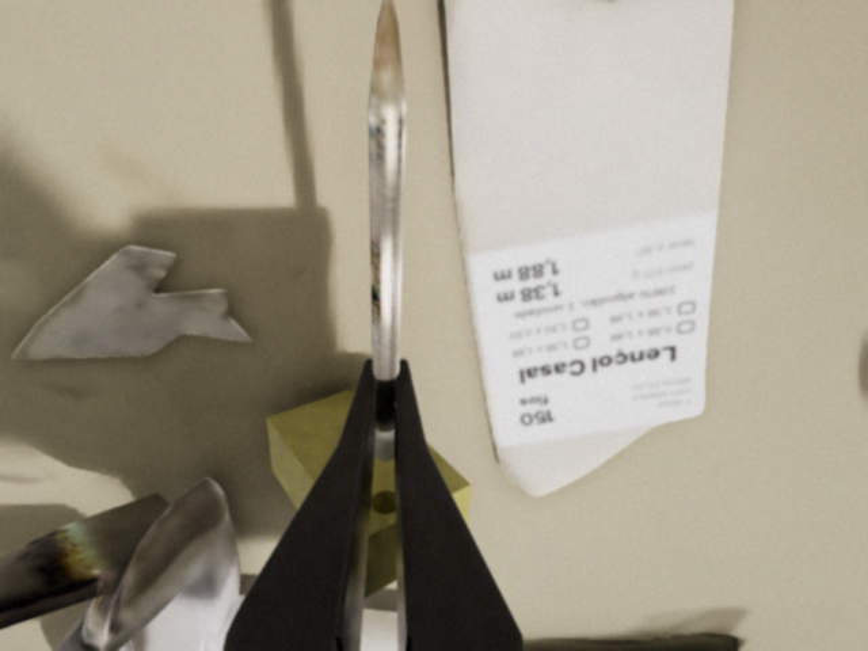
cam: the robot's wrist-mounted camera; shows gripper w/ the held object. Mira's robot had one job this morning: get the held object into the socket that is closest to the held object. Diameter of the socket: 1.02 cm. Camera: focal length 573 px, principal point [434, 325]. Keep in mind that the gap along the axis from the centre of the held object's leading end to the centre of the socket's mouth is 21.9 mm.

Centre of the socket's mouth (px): [385, 502]
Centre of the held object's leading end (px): [385, 451]
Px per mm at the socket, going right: 3.1
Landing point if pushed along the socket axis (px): [384, 503]
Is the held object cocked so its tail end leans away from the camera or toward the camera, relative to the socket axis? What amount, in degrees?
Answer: Toward, 13°
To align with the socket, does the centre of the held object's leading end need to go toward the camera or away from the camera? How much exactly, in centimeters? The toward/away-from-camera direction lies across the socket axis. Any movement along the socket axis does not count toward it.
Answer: Away, 0.1 cm
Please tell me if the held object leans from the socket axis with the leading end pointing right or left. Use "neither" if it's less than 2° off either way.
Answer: neither
